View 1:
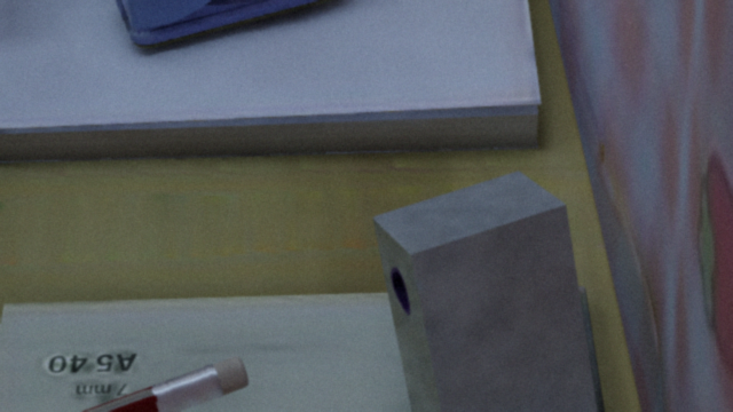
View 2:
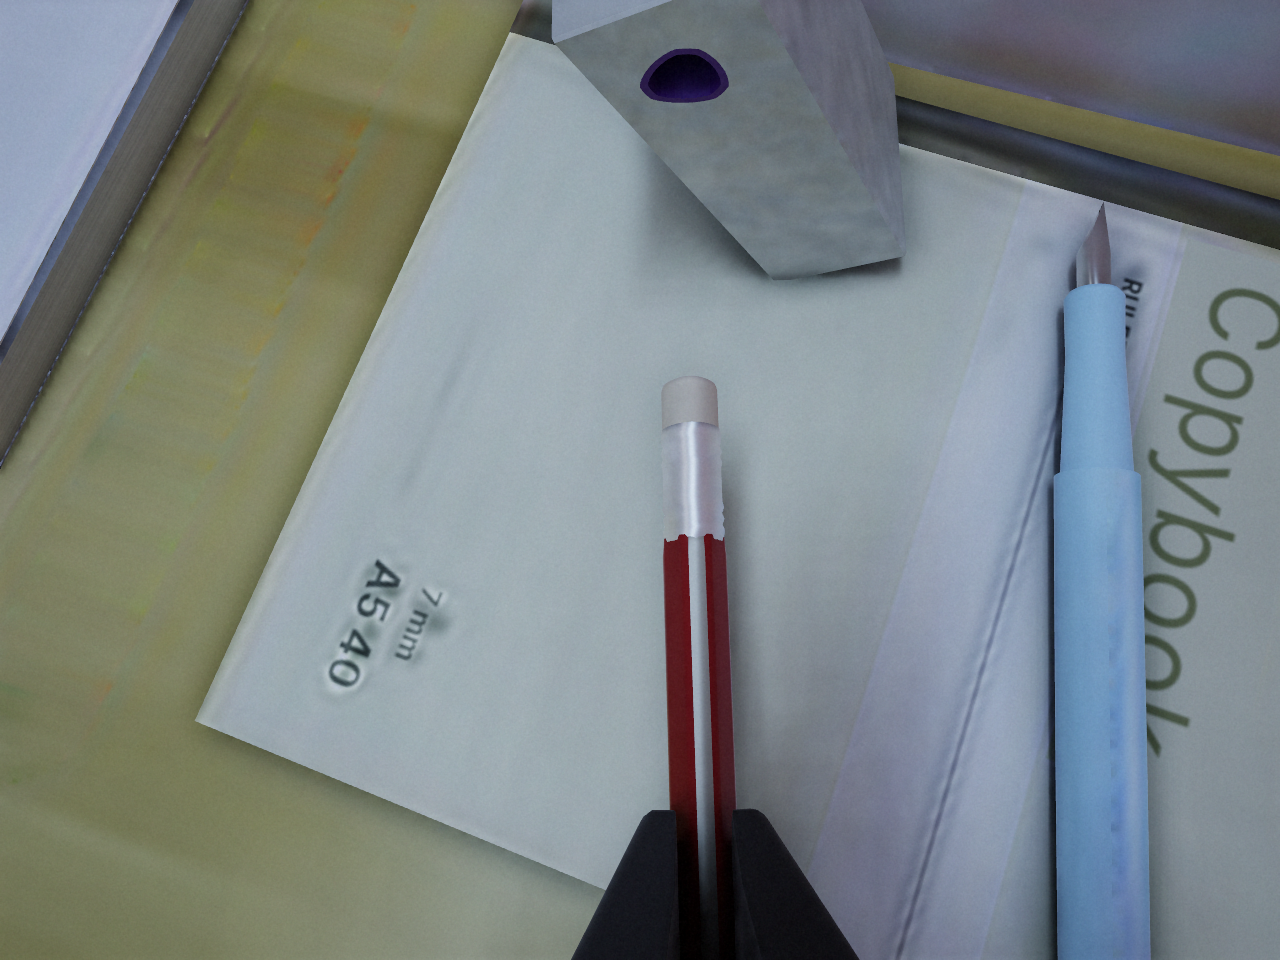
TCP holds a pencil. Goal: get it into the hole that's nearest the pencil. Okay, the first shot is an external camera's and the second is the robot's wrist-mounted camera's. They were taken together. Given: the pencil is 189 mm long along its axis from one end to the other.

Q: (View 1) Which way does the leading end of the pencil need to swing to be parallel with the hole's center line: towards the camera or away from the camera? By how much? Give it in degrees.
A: away, 0.6°
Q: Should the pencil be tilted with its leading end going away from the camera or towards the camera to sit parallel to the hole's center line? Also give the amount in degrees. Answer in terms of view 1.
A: away, 0.6°
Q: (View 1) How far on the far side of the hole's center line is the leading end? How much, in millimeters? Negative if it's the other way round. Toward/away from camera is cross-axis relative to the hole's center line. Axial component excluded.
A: 7.0
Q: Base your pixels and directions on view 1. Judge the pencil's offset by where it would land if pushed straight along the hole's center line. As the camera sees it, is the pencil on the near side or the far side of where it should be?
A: the far side
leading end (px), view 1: [243, 369]
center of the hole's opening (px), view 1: [400, 289]
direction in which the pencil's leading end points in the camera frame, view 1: [0.92, -0.32, 0.23]
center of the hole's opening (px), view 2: [684, 78]
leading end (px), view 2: [689, 382]
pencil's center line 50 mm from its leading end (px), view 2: [704, 821]
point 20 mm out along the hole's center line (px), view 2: [687, 234]
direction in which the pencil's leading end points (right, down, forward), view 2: [-0.02, -0.98, 0.20]
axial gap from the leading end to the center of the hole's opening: 34.7 mm
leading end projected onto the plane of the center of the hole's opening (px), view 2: [684, 122]
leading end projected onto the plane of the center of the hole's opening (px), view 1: [400, 317]
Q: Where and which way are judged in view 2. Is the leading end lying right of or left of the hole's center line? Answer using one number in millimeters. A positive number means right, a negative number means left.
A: -0.1
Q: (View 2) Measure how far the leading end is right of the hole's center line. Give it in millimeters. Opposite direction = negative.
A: -0.1
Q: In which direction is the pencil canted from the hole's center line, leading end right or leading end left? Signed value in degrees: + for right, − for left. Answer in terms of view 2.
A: -0.9
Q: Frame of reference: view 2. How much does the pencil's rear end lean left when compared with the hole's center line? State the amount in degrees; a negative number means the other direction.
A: -0.9
